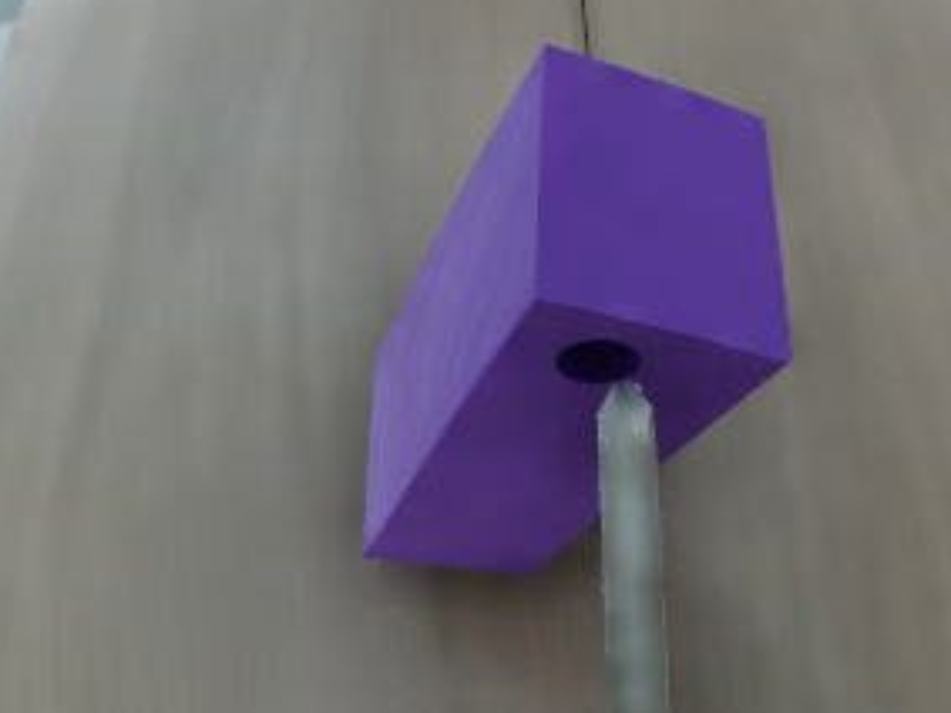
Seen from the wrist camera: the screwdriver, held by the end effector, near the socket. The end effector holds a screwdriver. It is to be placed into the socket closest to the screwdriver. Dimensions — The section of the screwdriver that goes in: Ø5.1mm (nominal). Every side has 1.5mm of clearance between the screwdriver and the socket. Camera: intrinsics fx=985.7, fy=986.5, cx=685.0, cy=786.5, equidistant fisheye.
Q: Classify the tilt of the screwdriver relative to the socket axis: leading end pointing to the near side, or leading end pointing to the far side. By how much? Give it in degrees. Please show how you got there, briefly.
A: If it were straight, the screwdriver would be seen about 60° from end-on
It's seen about 64° from end-on
Its back end leans 64 - 60 = 4° to the far side, so its leading end points to the near side
=> Near side, 4°
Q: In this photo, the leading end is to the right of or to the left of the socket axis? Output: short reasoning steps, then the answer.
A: Leading end at (624, 382), socket at (598, 362)
Gap along the axis ≈ 3.4 mm
Pushed straight in, it lands at (623, 352)
Its miss has a component of 25.9 px right
Scale that way ≈ 10.54 px/mm
Offset = 25.9 / 10.54 = 2.5 mm
=> Right
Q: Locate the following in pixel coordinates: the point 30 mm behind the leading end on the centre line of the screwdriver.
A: (638, 699)
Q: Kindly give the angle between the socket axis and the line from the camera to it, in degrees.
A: 58°
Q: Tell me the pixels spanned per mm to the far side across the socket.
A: 5.3
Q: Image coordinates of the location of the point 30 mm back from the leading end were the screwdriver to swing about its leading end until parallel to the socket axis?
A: (634, 695)
